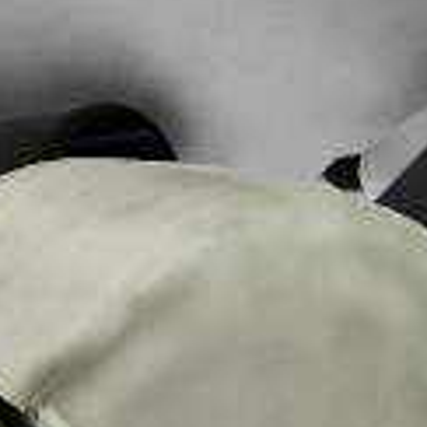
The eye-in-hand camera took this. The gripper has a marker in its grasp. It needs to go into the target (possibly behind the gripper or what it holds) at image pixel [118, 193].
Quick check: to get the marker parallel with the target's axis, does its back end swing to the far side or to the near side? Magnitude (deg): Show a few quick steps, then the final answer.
If it were straight, the marker would be seen about 46° from end-on
It's seen about 38° from end-on
Its back end leans 46 - 38 = 8° to the near side, so its leading end points to the far side
Answer: 8° to the far side

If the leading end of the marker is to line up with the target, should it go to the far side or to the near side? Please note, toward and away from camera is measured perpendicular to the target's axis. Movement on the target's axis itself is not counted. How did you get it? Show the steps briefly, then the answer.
Leading end at [318, 175], target at [118, 193]
Gap along the axis ≈ 12.0 mm
Pushed straight in, it lands at [165, 191]
Its miss has a component of 46.8 px to the far side
Scale that way ≈ 13.9 px/mm
Offset = 46.8 / 13.9 = 3.4 mm
Answer: near side

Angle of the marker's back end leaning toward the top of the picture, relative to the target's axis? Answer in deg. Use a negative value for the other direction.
-1
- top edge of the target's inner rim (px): [111, 113]
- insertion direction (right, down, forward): [-0.72, 0.17, 0.67]
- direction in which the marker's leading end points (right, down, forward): [-0.63, 0.15, 0.76]
